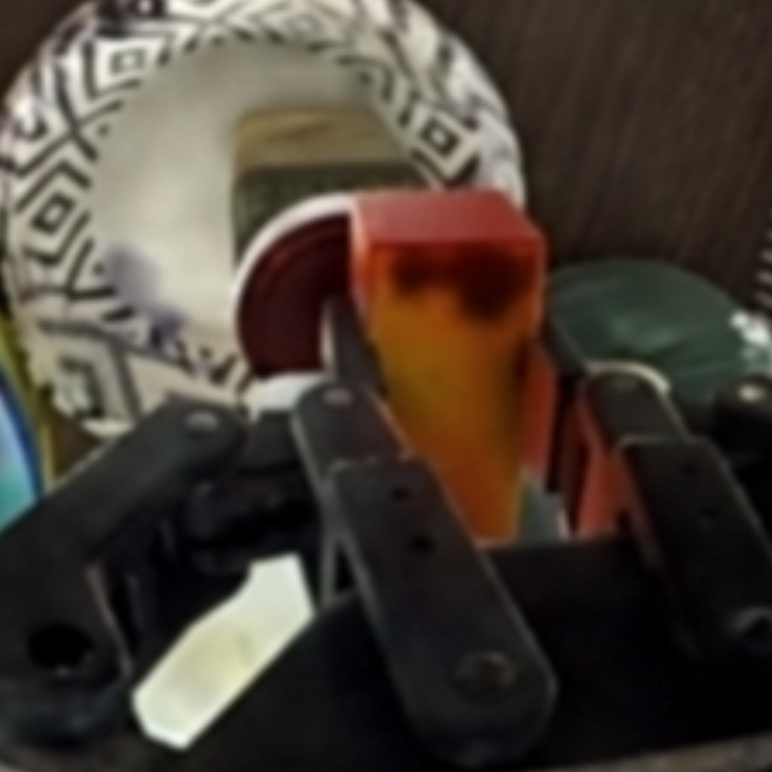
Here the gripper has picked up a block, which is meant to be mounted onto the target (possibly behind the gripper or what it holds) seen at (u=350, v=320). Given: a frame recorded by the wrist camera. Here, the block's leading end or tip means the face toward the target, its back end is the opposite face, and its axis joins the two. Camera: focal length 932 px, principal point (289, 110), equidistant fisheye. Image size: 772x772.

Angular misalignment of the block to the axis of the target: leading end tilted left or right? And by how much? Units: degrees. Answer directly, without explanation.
1° right

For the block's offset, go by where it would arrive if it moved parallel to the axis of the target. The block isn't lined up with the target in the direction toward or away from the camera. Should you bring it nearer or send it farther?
Nearer

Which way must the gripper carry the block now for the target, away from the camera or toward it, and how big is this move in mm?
Toward the camera, 7.6 mm.

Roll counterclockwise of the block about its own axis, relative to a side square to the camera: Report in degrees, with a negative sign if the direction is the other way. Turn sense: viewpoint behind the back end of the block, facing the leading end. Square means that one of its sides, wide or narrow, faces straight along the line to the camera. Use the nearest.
-21

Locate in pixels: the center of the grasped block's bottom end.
(422, 335)

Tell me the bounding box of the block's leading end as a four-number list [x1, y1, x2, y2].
[347, 187, 503, 467]

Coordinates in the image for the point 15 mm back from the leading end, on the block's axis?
(435, 371)

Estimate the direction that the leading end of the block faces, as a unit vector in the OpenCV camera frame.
[-0.02, -0.20, 0.98]

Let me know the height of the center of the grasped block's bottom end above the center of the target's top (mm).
1.3

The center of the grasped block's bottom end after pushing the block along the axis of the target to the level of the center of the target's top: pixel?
(421, 333)

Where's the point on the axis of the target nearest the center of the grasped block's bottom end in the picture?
(350, 323)
